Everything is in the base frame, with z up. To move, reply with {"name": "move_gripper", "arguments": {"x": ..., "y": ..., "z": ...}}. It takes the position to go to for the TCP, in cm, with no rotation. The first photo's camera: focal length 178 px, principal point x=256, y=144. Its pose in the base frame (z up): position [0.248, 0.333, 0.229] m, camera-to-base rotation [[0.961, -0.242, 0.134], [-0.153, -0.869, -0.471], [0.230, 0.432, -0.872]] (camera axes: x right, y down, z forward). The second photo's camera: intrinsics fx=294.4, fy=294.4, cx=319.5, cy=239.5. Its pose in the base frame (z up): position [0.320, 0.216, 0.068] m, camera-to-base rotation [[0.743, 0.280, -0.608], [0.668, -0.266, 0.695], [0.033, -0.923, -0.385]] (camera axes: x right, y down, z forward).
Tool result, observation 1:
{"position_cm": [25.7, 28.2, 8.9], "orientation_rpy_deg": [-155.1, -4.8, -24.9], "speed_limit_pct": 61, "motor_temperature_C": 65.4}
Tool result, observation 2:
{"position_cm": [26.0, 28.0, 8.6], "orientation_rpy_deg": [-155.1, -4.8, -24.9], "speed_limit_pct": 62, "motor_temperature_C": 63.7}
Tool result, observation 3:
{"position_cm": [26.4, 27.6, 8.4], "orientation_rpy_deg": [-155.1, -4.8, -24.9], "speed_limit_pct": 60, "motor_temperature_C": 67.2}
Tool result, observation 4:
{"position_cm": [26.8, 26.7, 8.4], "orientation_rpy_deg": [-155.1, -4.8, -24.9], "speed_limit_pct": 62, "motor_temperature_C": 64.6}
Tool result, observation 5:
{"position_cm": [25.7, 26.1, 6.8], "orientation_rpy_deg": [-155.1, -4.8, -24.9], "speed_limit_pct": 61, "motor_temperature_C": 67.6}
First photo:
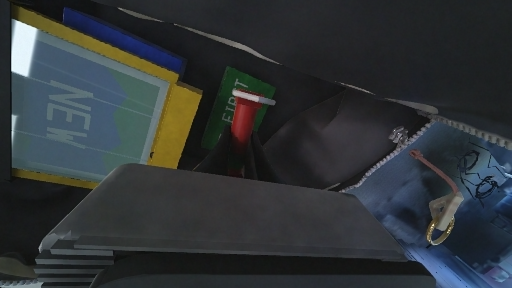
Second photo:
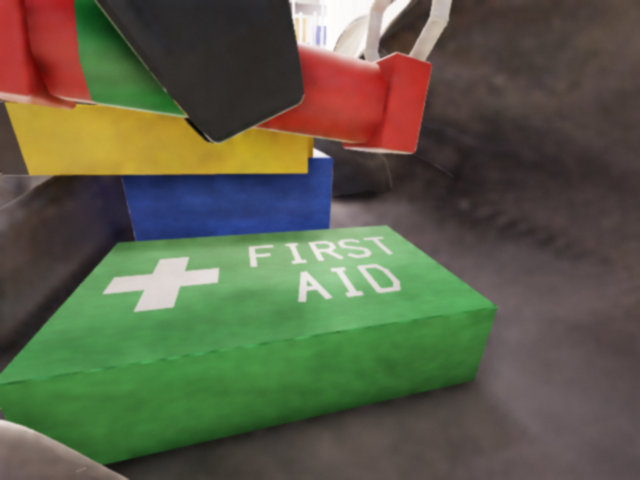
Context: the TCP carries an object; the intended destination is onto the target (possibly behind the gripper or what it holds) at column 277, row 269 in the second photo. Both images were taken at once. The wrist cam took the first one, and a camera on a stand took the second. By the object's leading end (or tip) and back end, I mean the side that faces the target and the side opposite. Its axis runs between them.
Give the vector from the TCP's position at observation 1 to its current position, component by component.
[0.0, -2.1, -2.1]
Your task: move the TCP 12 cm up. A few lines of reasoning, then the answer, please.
Now at [25.7, 26.1, 6.8]
Move by [0.0, 0.0, 12.0]
x: 25.7 + 0.0 = 25.7
y: 26.1 + 0.0 = 26.1
z: 6.8 + 12.0 = 18.8
So: {"name": "move_gripper", "arguments": {"x": 25.7, "y": 26.1, "z": 18.8}}
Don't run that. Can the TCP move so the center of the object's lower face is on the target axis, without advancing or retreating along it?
{"name": "move_gripper", "arguments": {"x": 26.3, "y": 26.7, "z": 6.8}}
